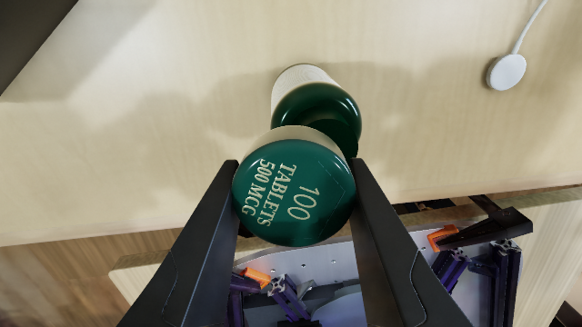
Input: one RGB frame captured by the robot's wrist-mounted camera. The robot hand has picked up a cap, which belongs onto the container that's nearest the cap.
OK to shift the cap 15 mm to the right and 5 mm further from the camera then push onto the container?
No. Tilt the cap's tail end 4 deg to the right and 5 deg further from the camera, pivoting on its leading end. Then make that move, and push it straight on.
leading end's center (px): (293, 175)
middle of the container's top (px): (324, 151)
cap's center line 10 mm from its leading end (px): (293, 188)
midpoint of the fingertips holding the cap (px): (289, 165)
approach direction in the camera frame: [-0.06, -0.48, 0.88]
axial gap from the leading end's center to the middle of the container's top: 22 mm
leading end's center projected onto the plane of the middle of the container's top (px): (290, 150)
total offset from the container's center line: 16 mm
